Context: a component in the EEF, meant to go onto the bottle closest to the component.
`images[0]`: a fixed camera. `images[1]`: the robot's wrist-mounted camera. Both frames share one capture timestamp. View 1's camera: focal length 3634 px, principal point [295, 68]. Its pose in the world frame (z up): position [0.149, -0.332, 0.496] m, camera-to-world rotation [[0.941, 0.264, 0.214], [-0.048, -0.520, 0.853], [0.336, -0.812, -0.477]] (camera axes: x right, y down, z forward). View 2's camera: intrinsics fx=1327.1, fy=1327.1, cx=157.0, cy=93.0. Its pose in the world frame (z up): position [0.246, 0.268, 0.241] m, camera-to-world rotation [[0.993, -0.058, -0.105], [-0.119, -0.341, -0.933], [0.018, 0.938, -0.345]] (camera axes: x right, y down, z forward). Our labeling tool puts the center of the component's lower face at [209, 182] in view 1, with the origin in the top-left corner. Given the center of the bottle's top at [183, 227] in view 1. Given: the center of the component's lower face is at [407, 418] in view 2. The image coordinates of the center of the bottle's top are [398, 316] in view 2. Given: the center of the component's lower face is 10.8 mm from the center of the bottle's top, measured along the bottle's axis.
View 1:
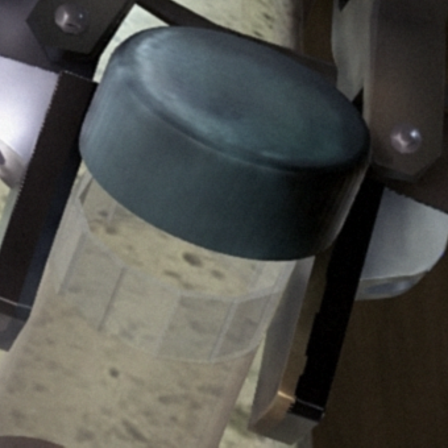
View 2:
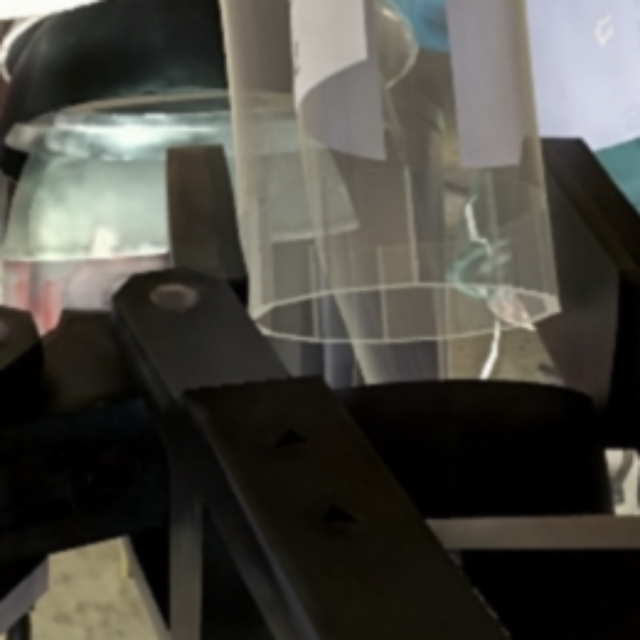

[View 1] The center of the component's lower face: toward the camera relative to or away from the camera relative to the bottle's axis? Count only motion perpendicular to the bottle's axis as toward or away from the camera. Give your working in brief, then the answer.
View 1: leading end at [209, 182], bottle at [183, 227]
View 2: leading end at [407, 418], bottle at [398, 316]
Let g be the gap along the axis, d the offset away from view 1's camera, and s the offset to the right in view 1
s ≈ 1.0 mm
In view 1 it looks 7.5 mm out along the axis: 0.85 g + 0.52 d = 7.5
In view 2 it looks 11.3 mm out along the axis: 0.98 g - 0.17 d + 0.05 s = 11.3
Solving: g = 10.9 mm, d = -3.4 mm
=> toward

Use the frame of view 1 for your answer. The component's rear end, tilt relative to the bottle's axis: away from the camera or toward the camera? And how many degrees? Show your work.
If it were straight, the component would be seen about 59° from end-on
It's seen about 63° from end-on
Its rear end leans 63 - 59 = 4° away from the camera, so its leading end points toward the camera
=> 4° away
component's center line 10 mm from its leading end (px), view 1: [232, 126]
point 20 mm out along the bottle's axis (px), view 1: [227, 119]
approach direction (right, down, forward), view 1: [-0.34, 0.81, 0.48]
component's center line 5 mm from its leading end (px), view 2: [412, 463]
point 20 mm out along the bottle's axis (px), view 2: [414, 502]
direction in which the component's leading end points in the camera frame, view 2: [-0.03, -0.91, 0.41]
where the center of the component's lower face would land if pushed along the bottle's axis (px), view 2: [399, 321]
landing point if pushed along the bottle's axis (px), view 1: [185, 241]

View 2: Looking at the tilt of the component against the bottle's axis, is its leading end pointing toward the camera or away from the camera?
away
